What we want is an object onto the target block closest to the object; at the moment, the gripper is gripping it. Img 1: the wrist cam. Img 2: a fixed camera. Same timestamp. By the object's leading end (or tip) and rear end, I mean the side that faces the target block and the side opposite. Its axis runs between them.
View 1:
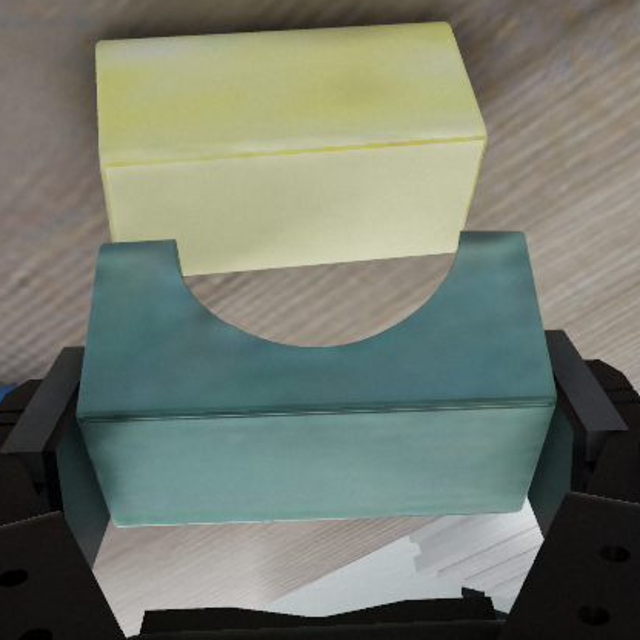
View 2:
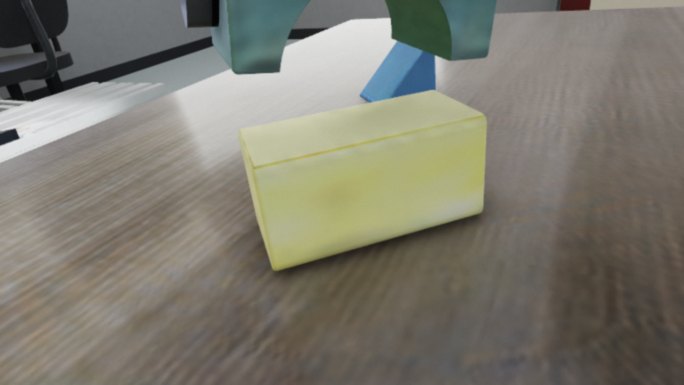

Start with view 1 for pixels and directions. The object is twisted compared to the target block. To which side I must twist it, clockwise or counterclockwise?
Clockwise
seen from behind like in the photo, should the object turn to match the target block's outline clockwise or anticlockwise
clockwise
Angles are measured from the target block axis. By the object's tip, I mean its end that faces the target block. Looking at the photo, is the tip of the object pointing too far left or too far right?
It's pointing too far right.
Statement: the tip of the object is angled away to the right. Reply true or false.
true
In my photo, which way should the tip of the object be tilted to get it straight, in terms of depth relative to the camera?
Toward the camera
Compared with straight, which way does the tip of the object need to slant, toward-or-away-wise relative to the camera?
Toward the camera
